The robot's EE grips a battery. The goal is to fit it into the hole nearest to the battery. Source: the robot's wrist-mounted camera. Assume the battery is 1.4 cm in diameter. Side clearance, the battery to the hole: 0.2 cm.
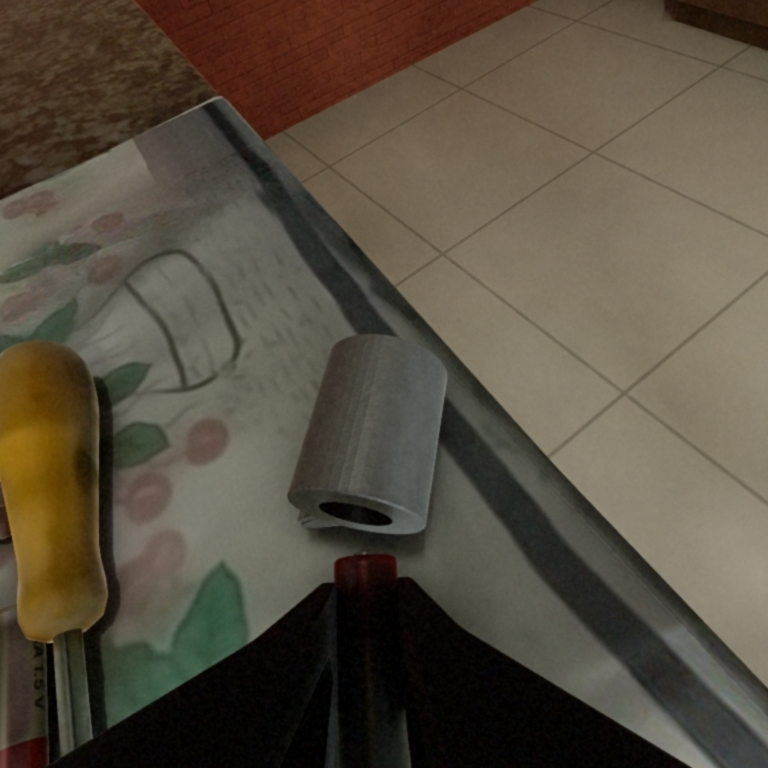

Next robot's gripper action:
Tilt the battery's tail end 15° to the left, pivoting on its leading end. Shift the battery 4.0 mm to the left and 2.3 mm away from the viewer. Then push it straight in.
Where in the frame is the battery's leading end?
(364, 552)
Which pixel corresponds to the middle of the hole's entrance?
(355, 514)
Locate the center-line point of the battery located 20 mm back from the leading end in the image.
(370, 655)
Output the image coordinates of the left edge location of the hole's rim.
(318, 506)
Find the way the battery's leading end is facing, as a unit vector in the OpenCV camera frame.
[-0.07, -0.89, 0.46]
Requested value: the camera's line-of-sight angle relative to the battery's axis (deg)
83
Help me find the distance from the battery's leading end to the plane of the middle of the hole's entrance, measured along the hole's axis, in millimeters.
8.3
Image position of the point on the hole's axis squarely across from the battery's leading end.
(347, 550)
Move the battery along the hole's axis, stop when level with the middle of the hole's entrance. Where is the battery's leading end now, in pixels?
(372, 515)
